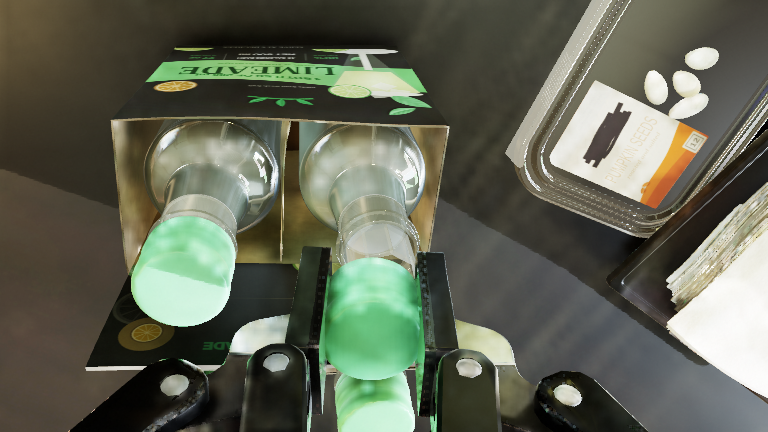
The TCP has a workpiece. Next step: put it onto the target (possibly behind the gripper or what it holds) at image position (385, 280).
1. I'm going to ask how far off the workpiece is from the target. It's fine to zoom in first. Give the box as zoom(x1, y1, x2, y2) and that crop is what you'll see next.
zoom(320, 210, 490, 380)
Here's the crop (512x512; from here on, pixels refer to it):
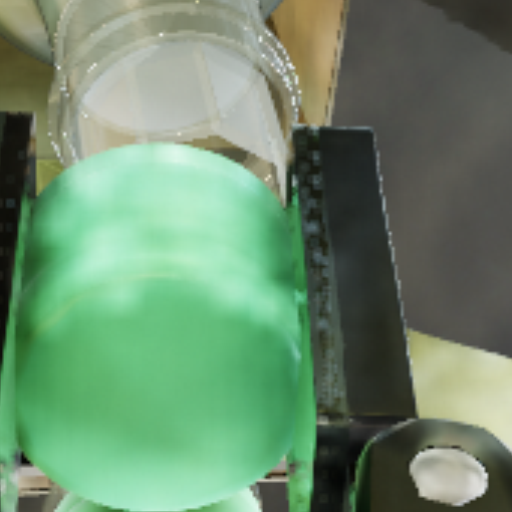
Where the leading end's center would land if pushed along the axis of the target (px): [145, 204]

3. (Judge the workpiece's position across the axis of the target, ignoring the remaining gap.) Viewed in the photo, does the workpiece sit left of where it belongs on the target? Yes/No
Yes

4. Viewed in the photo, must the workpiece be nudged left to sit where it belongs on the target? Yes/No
No

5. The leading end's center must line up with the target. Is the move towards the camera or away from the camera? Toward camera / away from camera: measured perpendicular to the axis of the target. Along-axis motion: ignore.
Away

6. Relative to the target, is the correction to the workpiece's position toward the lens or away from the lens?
Away from the lens

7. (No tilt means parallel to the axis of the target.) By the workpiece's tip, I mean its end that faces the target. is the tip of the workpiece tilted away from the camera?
yes
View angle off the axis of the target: 36°

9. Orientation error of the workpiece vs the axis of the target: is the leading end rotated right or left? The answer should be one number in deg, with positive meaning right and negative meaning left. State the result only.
6

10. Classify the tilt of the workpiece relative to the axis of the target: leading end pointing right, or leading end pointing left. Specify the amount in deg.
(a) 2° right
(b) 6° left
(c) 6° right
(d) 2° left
c
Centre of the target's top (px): [196, 213]
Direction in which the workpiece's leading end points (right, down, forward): [-0.02, -0.47, 0.88]
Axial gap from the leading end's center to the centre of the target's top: 8.8 mm
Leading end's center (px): [156, 262]
